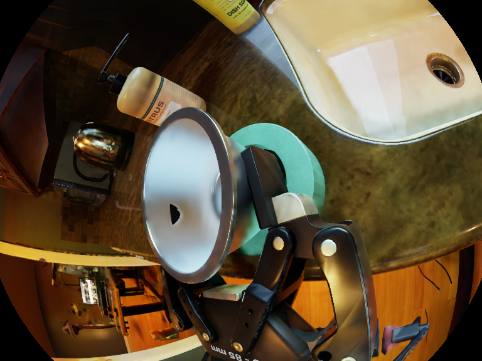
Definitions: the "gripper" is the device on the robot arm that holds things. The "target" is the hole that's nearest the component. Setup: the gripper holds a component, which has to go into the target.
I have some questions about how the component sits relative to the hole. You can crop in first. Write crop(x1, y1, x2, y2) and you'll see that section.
crop(110, 70, 310, 270)
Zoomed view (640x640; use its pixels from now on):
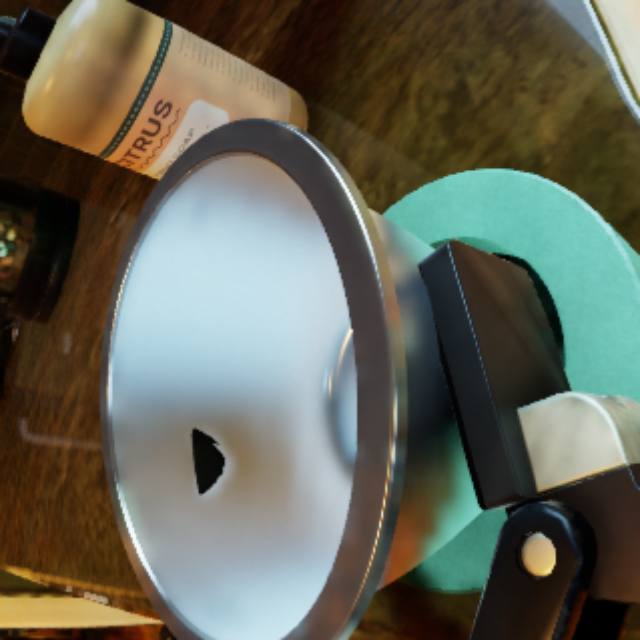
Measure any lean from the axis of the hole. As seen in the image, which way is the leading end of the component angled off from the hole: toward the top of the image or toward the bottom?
top
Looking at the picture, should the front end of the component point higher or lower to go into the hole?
lower
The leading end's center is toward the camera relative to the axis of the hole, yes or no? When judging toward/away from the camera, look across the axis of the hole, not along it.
yes
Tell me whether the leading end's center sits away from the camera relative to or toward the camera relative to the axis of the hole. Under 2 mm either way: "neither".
neither
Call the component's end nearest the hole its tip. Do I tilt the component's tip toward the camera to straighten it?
Yes.
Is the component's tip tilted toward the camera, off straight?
No.
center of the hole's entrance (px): (436, 371)
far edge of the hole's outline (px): (344, 352)
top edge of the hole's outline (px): (466, 236)
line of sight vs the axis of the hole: 39 deg
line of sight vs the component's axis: 40 deg
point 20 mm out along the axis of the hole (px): (378, 355)
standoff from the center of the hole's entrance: 5.9 mm
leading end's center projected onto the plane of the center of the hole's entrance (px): (434, 402)
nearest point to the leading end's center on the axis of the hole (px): (420, 367)
